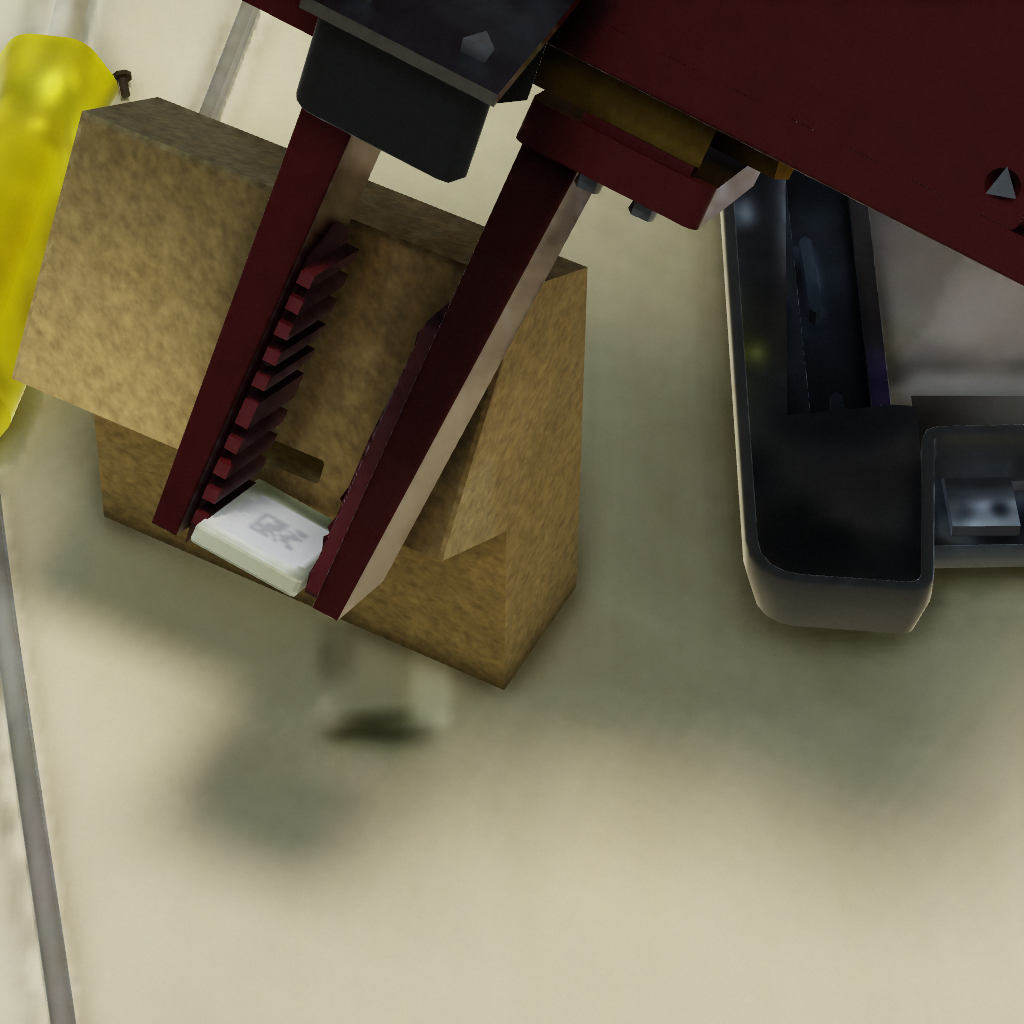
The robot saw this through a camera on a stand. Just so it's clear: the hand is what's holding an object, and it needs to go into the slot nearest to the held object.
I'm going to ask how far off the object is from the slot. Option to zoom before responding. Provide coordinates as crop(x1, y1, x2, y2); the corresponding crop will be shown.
crop(40, 310, 470, 740)
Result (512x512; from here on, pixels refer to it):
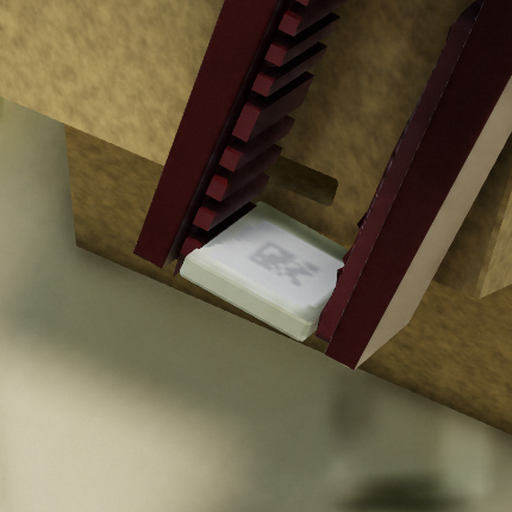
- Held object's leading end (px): (315,241)
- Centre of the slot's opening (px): (273,167)
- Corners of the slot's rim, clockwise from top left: (215,128), (339,180), (331,208), (207,155)
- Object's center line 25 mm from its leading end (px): (245,297)
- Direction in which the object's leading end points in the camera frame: [0.28, -0.25, 0.93]
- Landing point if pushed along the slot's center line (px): (342,230)
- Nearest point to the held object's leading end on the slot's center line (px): (245,178)
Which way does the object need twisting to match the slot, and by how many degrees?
Counterclockwise, 9°
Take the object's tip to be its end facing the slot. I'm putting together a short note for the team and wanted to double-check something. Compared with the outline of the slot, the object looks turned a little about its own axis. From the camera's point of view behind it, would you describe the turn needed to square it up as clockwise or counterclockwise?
Counterclockwise
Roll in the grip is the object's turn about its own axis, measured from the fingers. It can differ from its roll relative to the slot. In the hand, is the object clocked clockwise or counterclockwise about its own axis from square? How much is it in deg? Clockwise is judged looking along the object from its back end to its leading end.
Clockwise, 1 deg
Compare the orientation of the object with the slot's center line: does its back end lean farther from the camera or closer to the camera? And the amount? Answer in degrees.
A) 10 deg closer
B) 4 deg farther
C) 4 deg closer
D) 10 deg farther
C
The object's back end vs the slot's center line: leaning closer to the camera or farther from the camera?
Closer
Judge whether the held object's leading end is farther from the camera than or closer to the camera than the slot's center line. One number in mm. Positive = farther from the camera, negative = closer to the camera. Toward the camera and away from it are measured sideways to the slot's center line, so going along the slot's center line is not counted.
-5.8
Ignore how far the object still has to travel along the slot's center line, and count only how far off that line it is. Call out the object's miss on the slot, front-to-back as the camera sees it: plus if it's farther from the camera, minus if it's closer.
-5.8 mm
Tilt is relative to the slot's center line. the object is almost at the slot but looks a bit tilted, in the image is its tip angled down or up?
its tip is angled up.
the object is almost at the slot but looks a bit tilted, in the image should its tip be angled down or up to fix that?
its tip should be angled down.
